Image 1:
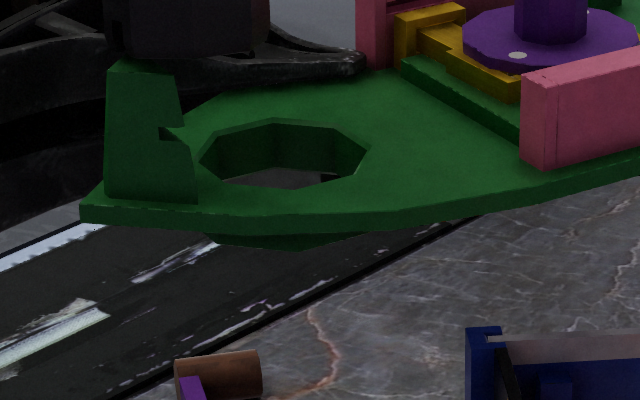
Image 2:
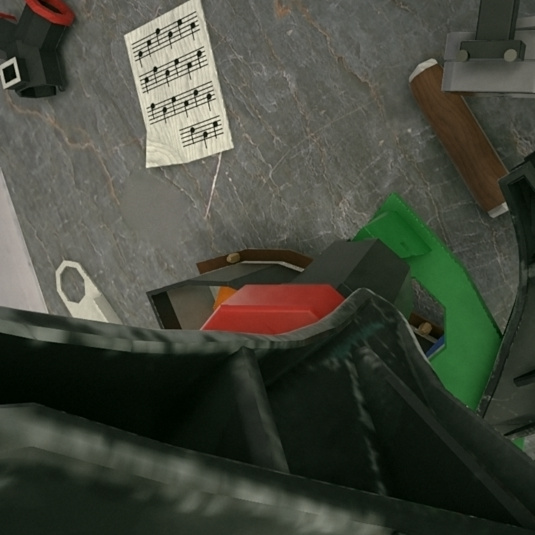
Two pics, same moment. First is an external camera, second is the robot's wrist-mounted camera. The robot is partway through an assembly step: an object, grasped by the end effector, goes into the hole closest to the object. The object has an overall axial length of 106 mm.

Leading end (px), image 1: [188, 45]

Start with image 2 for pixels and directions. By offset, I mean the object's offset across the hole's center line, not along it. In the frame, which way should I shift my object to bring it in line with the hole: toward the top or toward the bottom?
bottom

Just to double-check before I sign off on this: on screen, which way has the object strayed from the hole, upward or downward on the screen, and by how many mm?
Upward, 28.0 mm
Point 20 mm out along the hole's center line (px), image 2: [382, 336]
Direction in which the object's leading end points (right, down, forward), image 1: [0.04, 0.97, 0.25]
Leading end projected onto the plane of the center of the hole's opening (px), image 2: [393, 266]
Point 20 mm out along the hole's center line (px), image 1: [281, 87]
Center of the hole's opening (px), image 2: [396, 324]
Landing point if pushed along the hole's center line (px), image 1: [196, 176]
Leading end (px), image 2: [362, 284]
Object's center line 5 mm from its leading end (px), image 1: [187, 27]
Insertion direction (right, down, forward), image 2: [0.52, -0.19, 0.83]

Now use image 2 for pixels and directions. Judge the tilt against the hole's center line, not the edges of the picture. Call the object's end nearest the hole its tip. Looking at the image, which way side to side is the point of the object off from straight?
Left

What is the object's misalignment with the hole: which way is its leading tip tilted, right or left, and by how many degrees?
Left, 10.5 degrees

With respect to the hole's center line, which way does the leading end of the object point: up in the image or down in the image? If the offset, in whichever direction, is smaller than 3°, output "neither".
Up

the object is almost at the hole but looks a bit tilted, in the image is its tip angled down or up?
its tip is angled up.
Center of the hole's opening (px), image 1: [284, 152]

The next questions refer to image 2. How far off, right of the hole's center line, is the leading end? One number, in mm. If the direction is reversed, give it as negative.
-3.0

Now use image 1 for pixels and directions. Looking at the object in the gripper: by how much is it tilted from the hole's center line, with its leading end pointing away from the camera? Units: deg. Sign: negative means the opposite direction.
-11.3

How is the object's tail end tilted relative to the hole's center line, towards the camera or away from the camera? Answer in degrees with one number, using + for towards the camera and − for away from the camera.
-11.3
